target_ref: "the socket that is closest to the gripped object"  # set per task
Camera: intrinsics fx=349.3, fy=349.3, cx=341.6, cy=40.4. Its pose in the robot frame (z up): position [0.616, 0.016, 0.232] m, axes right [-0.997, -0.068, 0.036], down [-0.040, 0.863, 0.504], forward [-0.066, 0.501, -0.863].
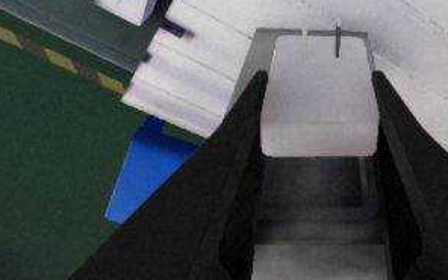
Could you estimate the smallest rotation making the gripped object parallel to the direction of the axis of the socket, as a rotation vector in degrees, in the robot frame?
[0, 0, -1]
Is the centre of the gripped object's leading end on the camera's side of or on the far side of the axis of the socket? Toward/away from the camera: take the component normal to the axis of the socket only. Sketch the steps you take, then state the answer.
Leading end at (319, 102), socket at (311, 142)
Gap along the axis ≈ 19.6 mm
Pushed straight in, it lands at (318, 138)
Its miss has a component of 4.0 px away from the camera
Scale that way ≈ 1.83 px/mm
Offset = 4.0 / 1.83 = 2.2 mm
=> Far side
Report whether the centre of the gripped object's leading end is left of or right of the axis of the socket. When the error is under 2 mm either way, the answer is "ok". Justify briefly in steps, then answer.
Leading end at (319, 102), socket at (311, 142)
Gap along the axis ≈ 19.6 mm
Pushed straight in, it lands at (318, 138)
Its miss has a component of 6.1 px right
Scale that way ≈ 2.44 px/mm
Offset = 6.1 / 2.44 = 2.5 mm
=> Right
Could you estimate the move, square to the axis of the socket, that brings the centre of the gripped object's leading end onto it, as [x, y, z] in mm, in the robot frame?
[2.5, 0.0, 2.2]
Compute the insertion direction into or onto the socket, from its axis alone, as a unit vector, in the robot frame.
[0.00, 1.00, 0.00]
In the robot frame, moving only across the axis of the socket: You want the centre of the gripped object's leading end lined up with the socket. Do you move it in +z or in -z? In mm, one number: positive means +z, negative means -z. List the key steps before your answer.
Move right ≈ -2.5 mm, along [-1.00, 0.00, 0.00]
Move away from the camera ≈ -2.2 mm, along [0.00, 0.00, -1.00]
z: -2.5 × 0.0 + -2.2 × -1.0 = 2.2 mm
=> 2.2
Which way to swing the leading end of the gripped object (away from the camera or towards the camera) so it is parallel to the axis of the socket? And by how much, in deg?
0 degrees
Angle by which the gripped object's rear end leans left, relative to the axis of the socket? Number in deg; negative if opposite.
1
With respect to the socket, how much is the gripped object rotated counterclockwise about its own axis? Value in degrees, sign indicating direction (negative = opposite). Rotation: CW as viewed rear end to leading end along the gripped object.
1
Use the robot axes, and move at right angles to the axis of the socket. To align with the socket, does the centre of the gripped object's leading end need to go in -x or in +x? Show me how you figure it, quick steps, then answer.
Move right ≈ -2.5 mm, along [-1.00, 0.00, 0.00]
Move away from the camera ≈ -2.2 mm, along [0.00, 0.00, -1.00]
x: -2.5 × -1.0 + -2.2 × 0.0 = 2.5 mm
=> +x
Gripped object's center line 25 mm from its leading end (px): (321, 46)
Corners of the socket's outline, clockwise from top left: (270, 95), (356, 98), (369, 207), (246, 206)
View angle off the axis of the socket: 43 degrees
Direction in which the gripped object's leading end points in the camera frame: [-0.06, 0.86, 0.51]
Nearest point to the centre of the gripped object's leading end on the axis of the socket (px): (313, 105)
